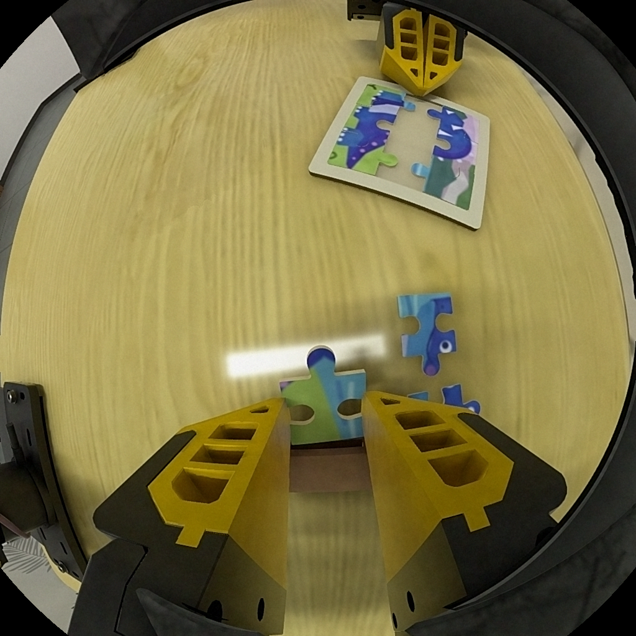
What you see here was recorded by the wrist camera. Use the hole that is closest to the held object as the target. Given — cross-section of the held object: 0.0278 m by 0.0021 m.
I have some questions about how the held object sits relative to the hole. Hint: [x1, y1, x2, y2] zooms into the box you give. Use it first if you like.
[230, 320, 410, 500]
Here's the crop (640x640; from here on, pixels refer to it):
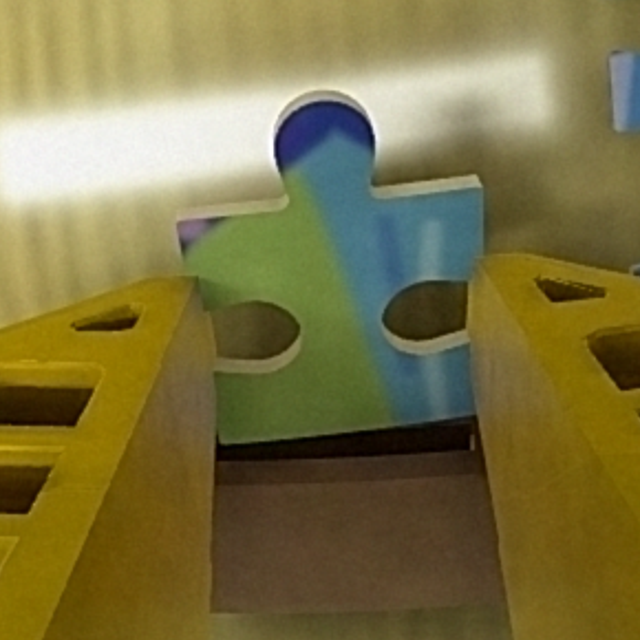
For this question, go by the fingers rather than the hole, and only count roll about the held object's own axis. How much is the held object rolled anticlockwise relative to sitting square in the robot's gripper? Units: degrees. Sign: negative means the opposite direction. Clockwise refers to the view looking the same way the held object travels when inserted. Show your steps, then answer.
Across its leading end, its midline runs from (220, 438) to (479, 407)
Square in the fingers, that would run from (220, 433) to (480, 411)
So it's rolled about 3° anticlockwise
Answer: 3
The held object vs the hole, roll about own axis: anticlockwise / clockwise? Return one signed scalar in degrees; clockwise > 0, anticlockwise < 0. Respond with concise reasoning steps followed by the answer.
Across its leading end, its midline runs from (220, 438) to (479, 407)
Matched to the hole, that would run from (221, 428) to (481, 416)
So it's rolled about 6° anticlockwise
Answer: -6
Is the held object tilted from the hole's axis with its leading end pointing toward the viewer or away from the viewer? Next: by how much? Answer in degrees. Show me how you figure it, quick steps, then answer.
If it were straight, the held object would be seen about 39° from end-on
It's seen about 44° from end-on
Its back end leans 44 - 39 = 5° away from the viewer, so its leading end points toward the viewer
Answer: 5° toward
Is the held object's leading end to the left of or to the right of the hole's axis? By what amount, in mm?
1.7 mm right
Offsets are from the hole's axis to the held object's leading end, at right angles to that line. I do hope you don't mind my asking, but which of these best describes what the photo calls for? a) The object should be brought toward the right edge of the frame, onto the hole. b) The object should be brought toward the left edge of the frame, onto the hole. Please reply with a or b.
b
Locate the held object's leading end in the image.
(350, 425)
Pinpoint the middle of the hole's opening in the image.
(337, 445)
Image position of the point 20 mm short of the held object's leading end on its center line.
(336, 279)
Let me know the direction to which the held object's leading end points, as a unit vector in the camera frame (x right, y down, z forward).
[0.09, 0.93, 0.35]
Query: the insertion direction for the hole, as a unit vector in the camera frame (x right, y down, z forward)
[0.09, 0.89, 0.44]
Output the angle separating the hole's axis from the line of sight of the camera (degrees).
38
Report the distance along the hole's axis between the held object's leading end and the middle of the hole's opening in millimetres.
3.3 mm
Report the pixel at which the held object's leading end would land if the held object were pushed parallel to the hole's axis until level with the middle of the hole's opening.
(352, 443)
